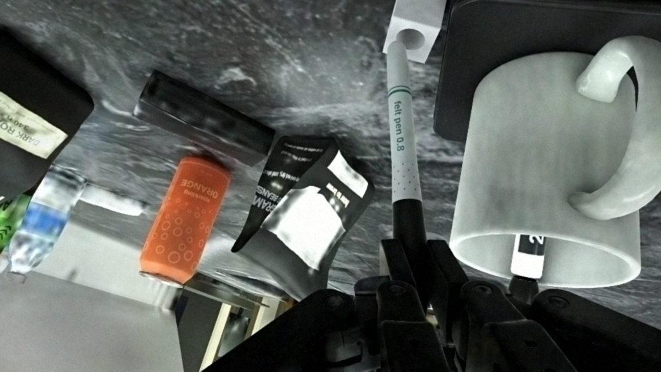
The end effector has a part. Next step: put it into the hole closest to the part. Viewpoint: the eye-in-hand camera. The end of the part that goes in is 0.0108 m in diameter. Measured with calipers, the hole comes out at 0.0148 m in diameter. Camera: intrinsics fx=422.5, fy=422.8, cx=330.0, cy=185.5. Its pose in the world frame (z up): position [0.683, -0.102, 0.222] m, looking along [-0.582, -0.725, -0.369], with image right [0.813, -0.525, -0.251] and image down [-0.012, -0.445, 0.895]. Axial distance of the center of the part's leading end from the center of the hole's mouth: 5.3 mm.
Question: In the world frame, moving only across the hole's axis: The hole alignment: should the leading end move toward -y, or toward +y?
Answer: -y
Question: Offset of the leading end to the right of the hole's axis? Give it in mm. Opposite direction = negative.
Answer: -6.5
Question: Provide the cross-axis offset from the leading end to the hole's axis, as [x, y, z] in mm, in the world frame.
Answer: [5.0, -4.1, 0.0]
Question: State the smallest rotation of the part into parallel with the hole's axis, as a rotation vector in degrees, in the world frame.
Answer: [-6, -13, 0]
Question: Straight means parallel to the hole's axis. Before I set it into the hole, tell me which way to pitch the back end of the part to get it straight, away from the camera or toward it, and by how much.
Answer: Away from the camera by 3°
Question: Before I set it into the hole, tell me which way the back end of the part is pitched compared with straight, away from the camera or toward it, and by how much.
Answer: Toward the camera by 3°
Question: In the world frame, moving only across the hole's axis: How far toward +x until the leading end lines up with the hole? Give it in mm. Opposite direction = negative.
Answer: 5.0
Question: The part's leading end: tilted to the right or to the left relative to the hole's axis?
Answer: Left
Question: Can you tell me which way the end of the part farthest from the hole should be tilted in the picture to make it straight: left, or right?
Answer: Left
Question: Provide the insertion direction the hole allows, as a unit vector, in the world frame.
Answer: [0.00, 0.00, -1.00]
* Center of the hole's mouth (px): [410, 39]
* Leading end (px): [396, 44]
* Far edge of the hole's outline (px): [407, 49]
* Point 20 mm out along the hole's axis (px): [403, 71]
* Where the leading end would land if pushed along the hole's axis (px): [398, 36]
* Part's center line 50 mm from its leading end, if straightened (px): [375, 128]
